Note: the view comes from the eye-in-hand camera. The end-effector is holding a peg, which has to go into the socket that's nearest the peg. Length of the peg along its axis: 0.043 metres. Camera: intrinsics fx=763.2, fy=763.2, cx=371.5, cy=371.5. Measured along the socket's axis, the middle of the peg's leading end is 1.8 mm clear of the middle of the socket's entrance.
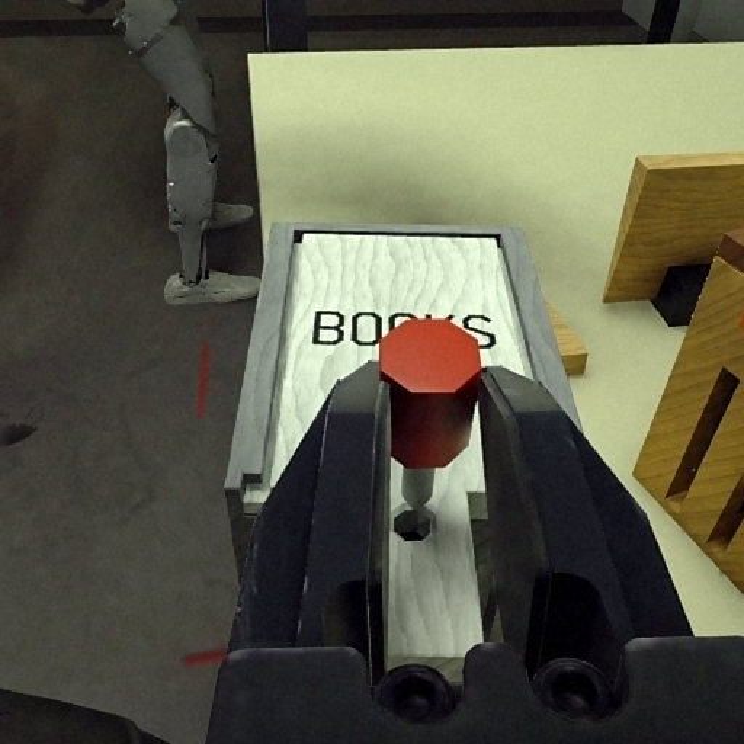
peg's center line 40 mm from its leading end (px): [428, 366]
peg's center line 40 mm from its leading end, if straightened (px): [432, 340]
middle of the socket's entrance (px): [412, 522]
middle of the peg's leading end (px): [415, 502]
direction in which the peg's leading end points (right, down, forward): [-0.01, 0.65, 0.76]
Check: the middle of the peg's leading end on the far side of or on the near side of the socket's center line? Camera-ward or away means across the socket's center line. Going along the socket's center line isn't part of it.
far side
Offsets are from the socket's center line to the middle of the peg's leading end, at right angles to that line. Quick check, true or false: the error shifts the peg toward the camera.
False
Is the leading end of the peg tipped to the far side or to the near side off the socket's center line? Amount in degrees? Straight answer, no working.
far side, 8 degrees
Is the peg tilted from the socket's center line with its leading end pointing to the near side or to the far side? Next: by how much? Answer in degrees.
far side, 8 degrees
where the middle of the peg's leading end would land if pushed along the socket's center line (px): [415, 508]
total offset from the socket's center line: 3 mm
